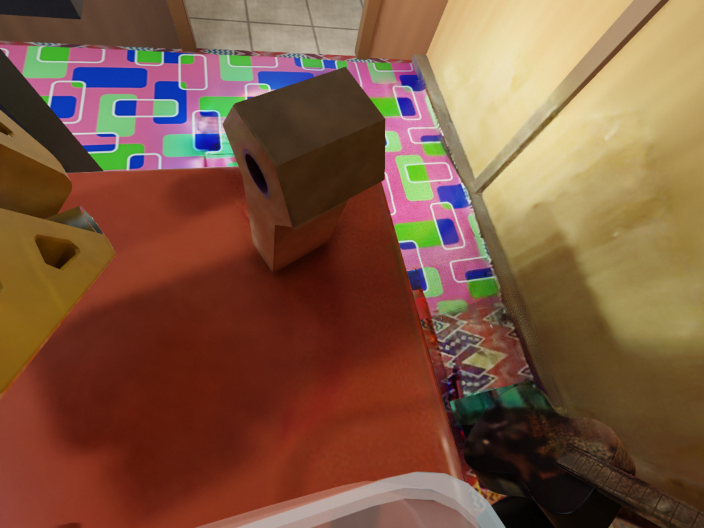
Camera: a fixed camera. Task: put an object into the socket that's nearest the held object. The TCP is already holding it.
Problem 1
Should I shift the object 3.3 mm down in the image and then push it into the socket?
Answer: Not yet. Swing the object's tail end 2° farther from the camera, pivoting on its leading end. Then make that move, and push it straight in.
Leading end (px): (94, 224)
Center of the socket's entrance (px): (256, 174)
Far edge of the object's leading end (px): (97, 224)
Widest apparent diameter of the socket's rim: 46 px
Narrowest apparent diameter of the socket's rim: 11 px
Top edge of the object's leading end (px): (79, 205)
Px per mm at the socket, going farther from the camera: 1.1
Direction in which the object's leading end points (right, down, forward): [0.77, -0.49, 0.40]
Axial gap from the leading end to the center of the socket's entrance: 33.0 mm
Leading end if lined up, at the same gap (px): (105, 240)
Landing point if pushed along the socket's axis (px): (249, 161)
